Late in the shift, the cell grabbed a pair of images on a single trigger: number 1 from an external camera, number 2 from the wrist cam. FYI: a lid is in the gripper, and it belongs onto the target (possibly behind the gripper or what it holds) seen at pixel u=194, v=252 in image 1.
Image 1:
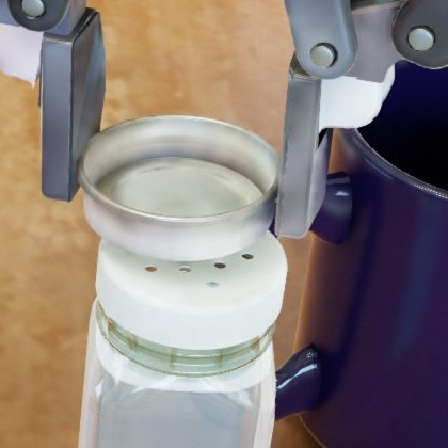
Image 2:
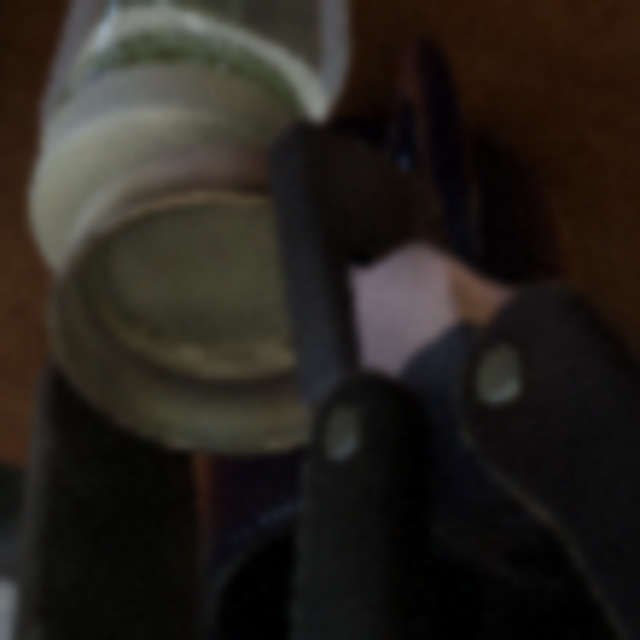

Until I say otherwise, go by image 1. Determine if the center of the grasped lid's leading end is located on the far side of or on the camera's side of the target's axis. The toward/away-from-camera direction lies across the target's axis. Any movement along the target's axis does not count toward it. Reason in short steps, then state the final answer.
Image 1: leading end at (179, 209), target at (194, 252)
Image 2: leading end at (222, 263), target at (171, 229)
Let g be the gap along the axis, d the offset away from image 1's camera, and s the offset to the right in image 1
s ≈ -4.3 mm
In image 1 it looks 8.7 mm out along the axis: 0.81 g + 0.58 d = 8.7
In image 2 it looks 7.3 mm across the axis (right is positive): 0.93 d - 0.36 s = 7.3
Solving: g = 6.3 mm, d = 6.2 mm
Final answer: far side

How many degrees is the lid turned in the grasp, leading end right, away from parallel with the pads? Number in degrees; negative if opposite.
0

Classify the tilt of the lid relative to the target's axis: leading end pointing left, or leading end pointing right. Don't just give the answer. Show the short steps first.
Leading end at (179, 209)
10 mm back along its center line: (180, 169)
If it were straight, that would be at (183, 170)
The difference has a component of 2.8 px left
At about 4.74 px/mm, that's 2.8 / 4.74 = 0.6 mm
Its tail end leans asin(0.6 / 10) = 3° that way, so its leading end points right
Final answer: right

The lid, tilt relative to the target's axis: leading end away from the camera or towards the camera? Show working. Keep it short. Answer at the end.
If it were straight, the lid would be seen about 56° from end-on
It's seen about 58° from end-on
Its tail end leans 58 - 56 = 2° away from the camera, so its leading end points towards the camera
Final answer: towards
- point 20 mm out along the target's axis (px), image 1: (203, 174)
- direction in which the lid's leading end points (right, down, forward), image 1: [-0.08, 0.85, 0.52]
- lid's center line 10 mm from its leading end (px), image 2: (223, 324)
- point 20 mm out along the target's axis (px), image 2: (156, 351)
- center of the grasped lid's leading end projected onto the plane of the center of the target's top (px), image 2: (225, 227)
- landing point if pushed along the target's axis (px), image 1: (176, 233)
